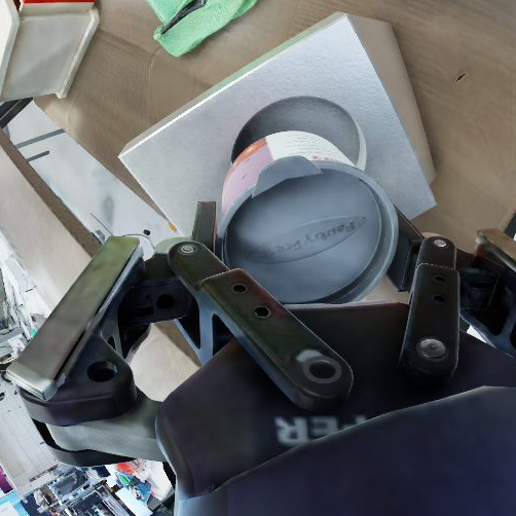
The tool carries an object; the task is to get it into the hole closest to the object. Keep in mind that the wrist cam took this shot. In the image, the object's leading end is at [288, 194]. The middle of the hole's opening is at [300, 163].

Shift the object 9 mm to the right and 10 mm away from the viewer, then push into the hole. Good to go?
No. That move goes the wrong way. Tilt the object's back end 3° to the left and 4° away from the viewer, pivoting on its leading end. Shift the object 9 mm to the right and 10 mm toward the viewer. Then slide it straight in.
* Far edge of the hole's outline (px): [315, 219]
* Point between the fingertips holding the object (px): [294, 215]
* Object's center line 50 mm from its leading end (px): [309, 250]
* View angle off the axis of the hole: 26°
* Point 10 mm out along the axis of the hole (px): [303, 172]
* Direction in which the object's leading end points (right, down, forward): [-0.03, -0.35, 0.94]
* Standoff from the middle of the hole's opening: 8 mm
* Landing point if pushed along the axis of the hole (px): [286, 186]
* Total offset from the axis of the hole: 13 mm
